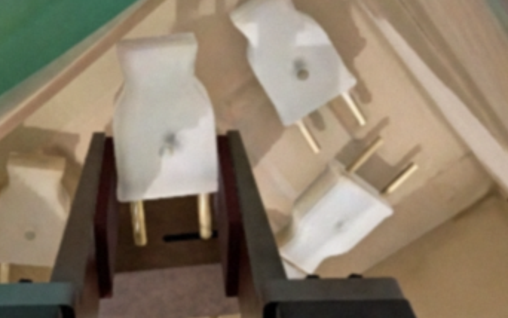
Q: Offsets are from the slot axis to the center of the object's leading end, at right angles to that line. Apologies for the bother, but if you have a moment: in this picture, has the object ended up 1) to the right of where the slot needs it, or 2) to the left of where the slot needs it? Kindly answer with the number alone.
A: 2
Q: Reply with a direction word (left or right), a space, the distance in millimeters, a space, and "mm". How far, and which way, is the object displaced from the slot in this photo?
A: left 8.2 mm
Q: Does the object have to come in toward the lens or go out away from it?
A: out
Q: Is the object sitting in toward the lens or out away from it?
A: in
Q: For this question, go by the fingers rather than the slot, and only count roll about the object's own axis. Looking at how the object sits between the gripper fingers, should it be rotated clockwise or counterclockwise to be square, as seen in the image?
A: Clockwise
